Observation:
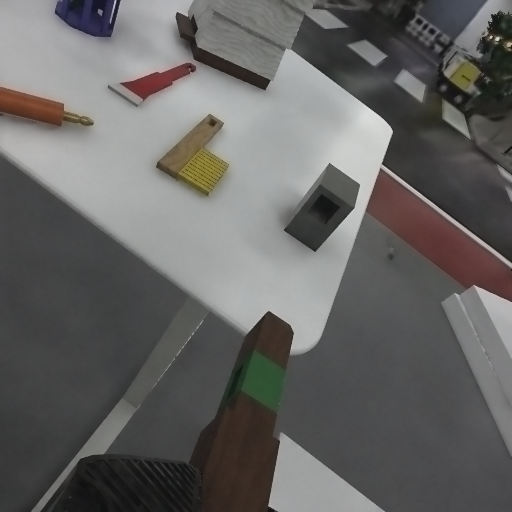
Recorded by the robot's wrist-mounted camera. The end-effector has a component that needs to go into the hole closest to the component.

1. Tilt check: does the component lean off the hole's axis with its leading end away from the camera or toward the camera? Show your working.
If it were straight, the component would be seen about 46° from end-on
It's seen about 40° from end-on
Its rear end leans 46 - 40 = 6° toward the camera, so its leading end points away from the camera
Final answer: Away
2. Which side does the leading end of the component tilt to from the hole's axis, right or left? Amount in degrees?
Left, 4°
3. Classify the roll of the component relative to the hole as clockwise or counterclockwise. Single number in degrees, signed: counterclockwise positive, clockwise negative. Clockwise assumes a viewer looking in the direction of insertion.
-2
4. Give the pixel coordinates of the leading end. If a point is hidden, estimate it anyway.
(271, 326)
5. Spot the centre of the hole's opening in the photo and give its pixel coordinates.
(323, 209)
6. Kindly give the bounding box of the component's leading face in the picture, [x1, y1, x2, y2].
[251, 309, 291, 343]
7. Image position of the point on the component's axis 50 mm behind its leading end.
(246, 411)
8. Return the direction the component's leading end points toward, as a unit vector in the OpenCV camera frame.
[0.21, -0.47, 0.86]
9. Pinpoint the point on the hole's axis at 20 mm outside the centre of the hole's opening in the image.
(318, 222)
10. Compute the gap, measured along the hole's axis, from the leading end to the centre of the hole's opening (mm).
128.4 mm
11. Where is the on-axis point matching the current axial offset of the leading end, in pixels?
(277, 329)
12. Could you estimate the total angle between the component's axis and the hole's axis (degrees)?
8°
